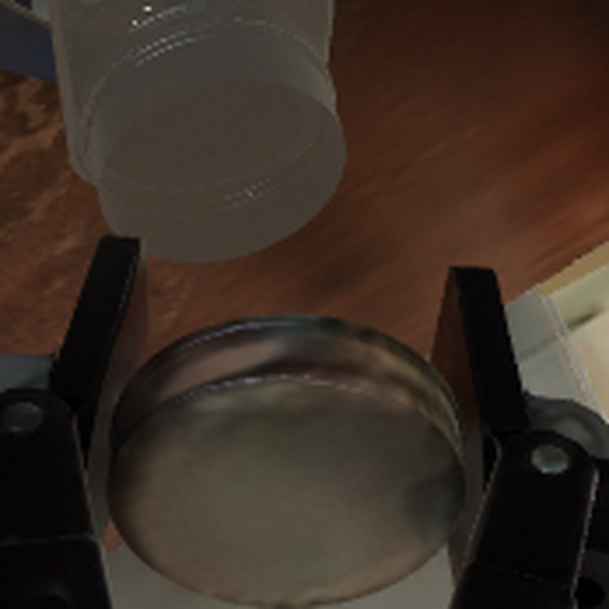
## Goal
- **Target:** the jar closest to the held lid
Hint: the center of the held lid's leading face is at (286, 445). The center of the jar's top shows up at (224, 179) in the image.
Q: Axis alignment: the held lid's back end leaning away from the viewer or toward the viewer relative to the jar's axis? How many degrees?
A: Toward, 16 degrees
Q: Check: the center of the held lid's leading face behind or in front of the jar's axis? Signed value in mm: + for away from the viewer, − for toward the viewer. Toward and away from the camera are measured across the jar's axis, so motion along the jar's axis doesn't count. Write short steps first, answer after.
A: Leading end at (286, 445), jar at (224, 179)
Gap along the axis ≈ 39.3 mm
Pushed straight on, it lands at (224, 220)
Its miss has a component of 38.9 px away from the viewer
Scale that way ≈ 4.53 px/mm
Offset = 38.9 / 4.53 = 8.6 mm
=> +8.6
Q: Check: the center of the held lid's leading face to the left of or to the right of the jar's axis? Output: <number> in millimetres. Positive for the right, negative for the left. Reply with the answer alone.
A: -1.6
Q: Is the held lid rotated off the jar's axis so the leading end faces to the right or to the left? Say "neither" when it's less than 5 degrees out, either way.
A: Right
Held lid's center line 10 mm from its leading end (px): (285, 505)
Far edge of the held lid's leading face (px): (307, 552)
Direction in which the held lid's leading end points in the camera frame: [0.00, -0.63, 0.77]
